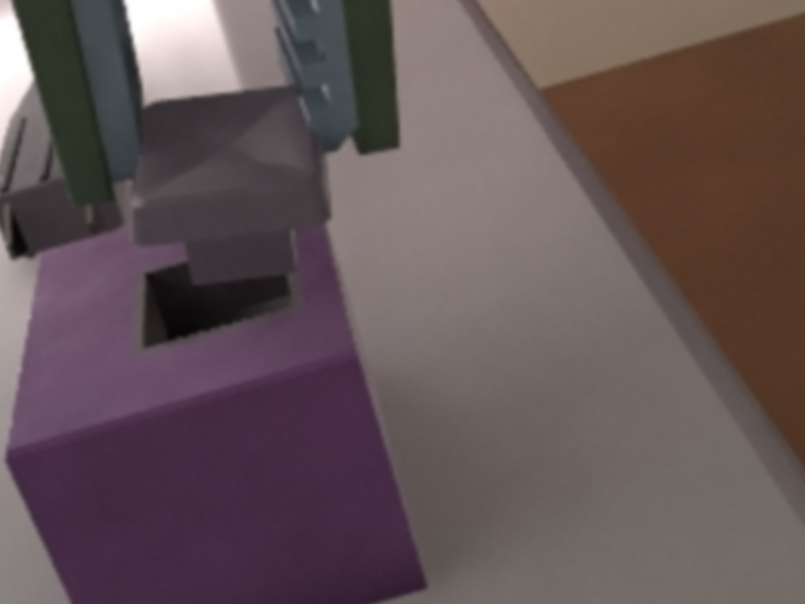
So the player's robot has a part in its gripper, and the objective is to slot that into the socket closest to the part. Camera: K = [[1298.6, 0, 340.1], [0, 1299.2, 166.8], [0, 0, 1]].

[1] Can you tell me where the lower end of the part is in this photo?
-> [244, 247]
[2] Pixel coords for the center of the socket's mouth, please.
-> [214, 289]
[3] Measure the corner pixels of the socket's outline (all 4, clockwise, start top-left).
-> [144, 273], [279, 234], [292, 306], [143, 349]
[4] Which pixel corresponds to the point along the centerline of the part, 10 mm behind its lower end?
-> [227, 151]
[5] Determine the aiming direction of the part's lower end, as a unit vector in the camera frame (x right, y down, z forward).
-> [0.10, 0.83, 0.55]
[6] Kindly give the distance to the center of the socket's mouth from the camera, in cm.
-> 12.0 cm
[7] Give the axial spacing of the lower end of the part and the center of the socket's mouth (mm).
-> 5.5
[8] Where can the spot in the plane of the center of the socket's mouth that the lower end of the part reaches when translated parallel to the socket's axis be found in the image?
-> [262, 300]
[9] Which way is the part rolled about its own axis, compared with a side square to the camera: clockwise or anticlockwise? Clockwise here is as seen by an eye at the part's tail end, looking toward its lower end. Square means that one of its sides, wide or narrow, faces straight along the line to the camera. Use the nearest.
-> clockwise
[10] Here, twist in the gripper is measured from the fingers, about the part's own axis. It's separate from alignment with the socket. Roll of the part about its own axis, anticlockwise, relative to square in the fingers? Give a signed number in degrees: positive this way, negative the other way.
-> -6.6
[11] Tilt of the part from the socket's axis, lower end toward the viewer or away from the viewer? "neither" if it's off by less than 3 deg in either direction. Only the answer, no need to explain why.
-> away
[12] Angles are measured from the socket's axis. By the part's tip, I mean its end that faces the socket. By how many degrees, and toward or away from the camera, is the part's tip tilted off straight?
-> 9.0 degrees, away from the camera.
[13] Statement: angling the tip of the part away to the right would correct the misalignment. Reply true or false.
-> true
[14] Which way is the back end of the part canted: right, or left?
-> It's canted right.
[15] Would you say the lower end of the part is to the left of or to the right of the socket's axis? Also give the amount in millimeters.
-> 3.7 mm right
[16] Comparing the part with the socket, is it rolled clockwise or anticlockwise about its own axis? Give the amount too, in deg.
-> 4.9 deg clockwise
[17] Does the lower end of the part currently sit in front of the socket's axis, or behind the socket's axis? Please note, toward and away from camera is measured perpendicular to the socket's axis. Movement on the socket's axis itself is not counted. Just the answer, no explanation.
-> in front
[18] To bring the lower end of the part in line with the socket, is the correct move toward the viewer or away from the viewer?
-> away
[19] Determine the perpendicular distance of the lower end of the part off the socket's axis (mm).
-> 6.0
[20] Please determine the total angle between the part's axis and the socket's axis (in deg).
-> 11.1
